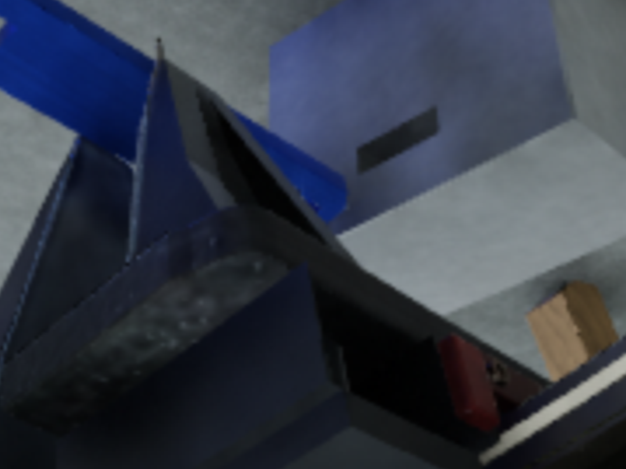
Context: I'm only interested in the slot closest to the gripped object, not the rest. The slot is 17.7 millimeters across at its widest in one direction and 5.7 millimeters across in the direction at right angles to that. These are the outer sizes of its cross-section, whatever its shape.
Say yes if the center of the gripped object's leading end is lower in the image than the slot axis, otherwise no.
yes

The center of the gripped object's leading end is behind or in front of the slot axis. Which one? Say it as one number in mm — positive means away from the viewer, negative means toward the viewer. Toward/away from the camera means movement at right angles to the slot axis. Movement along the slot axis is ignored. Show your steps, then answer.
Leading end at (323, 216), slot at (396, 140)
Gap along the axis ≈ 2.6 mm
Pushed straight in, it lands at (333, 222)
Its miss has a component of 12.4 px away from the viewer
Scale that way ≈ 3.79 px/mm
Offset = 12.4 / 3.79 = 3.3 mm
=> +3.3

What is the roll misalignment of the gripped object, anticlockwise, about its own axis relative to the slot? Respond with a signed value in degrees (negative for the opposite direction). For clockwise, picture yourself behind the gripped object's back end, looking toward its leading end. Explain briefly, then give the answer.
Across its leading end, its midline runs from (295, 237) to (351, 196)
Matched to the slot, that would run from (295, 230) to (352, 202)
So it's rolled about 12° anticlockwise
=> +12
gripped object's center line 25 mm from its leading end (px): (214, 155)
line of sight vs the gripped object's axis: 51°
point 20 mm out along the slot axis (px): (315, 88)
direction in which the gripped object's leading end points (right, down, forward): [0.69, 0.48, 0.54]
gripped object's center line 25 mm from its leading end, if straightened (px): (213, 156)
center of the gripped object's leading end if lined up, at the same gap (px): (386, 134)
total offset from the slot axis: 17.6 mm
